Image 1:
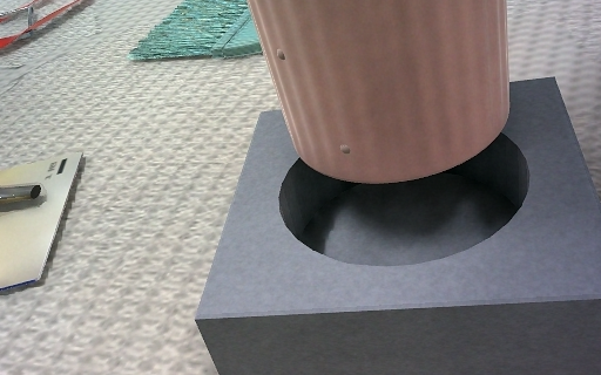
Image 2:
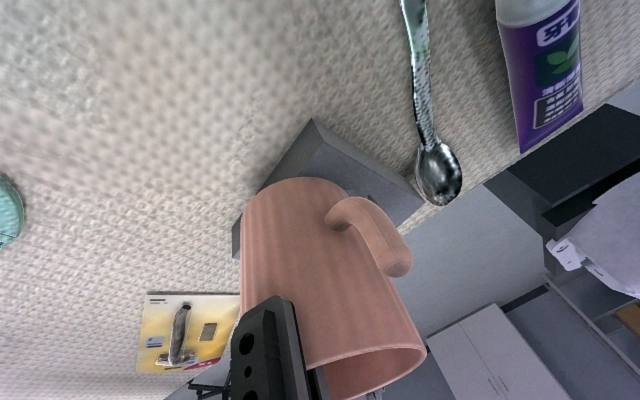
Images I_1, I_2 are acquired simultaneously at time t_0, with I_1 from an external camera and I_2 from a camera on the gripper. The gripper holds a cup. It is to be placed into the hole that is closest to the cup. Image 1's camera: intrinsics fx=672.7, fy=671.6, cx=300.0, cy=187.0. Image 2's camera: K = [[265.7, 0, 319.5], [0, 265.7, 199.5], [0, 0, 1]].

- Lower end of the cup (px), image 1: (398,120)
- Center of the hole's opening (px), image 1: (398,179)
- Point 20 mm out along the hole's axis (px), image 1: (390,125)
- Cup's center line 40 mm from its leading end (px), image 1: (378,13)
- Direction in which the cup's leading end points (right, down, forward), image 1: [0.23, 0.79, 0.57]
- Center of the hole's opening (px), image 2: (332,230)
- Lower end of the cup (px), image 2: (298,219)
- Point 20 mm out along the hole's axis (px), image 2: (341,251)
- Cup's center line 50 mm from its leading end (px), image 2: (314,285)
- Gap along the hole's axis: 1.1 mm
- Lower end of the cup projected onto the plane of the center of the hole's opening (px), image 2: (297,217)
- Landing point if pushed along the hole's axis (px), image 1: (398,123)

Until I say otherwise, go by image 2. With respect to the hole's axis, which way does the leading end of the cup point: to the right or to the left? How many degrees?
Right, 1°

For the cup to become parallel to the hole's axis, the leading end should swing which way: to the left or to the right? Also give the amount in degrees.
Left, 1°

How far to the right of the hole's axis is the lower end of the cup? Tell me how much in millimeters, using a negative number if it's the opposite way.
-20.8

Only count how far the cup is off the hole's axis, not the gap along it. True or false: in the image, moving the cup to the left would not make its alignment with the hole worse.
False

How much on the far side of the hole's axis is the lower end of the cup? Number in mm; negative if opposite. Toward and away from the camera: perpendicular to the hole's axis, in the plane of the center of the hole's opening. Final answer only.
-24.9

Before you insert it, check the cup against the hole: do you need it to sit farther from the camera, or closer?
Farther

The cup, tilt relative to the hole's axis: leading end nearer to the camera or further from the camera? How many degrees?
Nearer, 1°
